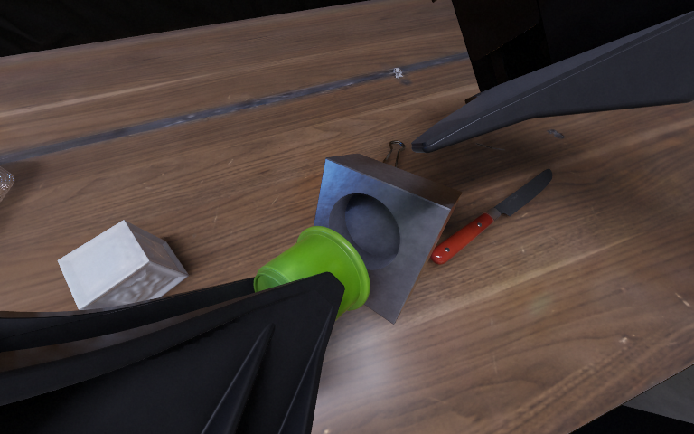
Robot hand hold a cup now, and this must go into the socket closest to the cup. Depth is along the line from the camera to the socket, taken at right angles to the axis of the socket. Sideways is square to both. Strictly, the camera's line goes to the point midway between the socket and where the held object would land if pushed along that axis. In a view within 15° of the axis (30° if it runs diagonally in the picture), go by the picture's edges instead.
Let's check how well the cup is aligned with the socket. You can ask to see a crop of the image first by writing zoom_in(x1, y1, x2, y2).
zoom_in(250, 110, 430, 290)
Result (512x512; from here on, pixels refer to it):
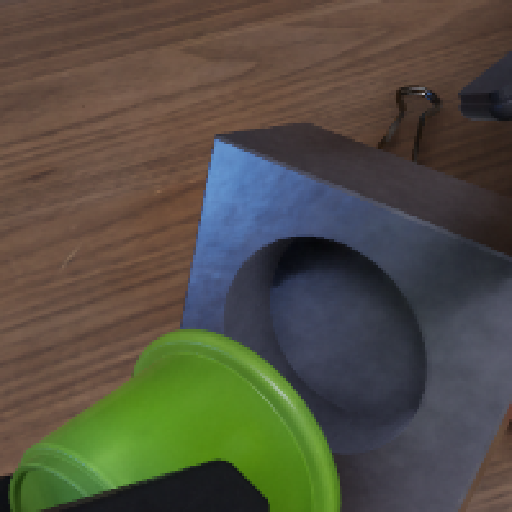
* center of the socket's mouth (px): [315, 349]
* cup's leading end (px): [230, 448]
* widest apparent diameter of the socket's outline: 232 px
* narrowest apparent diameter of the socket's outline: 186 px
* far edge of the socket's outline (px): [249, 400]
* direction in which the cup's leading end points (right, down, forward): [0.60, -0.36, 0.72]
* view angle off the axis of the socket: 37°
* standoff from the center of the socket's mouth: 32.7 mm
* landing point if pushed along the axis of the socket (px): [314, 383]
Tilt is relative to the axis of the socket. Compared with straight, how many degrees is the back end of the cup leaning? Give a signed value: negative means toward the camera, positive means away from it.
+7°
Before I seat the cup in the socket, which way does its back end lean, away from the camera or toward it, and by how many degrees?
Away from the camera, by 7 degrees.
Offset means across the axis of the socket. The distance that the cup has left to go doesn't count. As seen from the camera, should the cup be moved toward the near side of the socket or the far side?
near
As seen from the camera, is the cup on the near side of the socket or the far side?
far
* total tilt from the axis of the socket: 7°
